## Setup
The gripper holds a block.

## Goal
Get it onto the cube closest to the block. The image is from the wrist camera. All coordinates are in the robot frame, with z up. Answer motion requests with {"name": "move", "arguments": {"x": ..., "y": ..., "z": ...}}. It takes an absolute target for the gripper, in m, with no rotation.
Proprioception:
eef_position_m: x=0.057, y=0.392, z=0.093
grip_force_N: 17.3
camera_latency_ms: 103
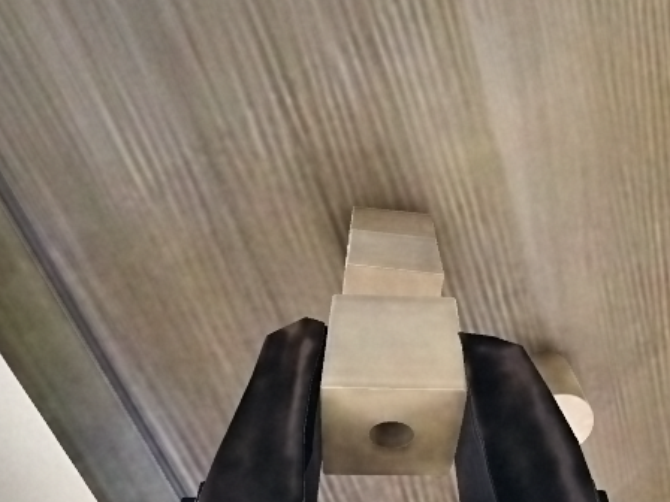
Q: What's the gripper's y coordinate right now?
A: 0.392

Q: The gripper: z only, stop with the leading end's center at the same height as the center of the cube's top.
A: {"name": "move", "arguments": {"x": 0.057, "y": 0.392, "z": 0.066}}

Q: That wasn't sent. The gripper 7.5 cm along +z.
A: {"name": "move", "arguments": {"x": 0.057, "y": 0.392, "z": 0.168}}
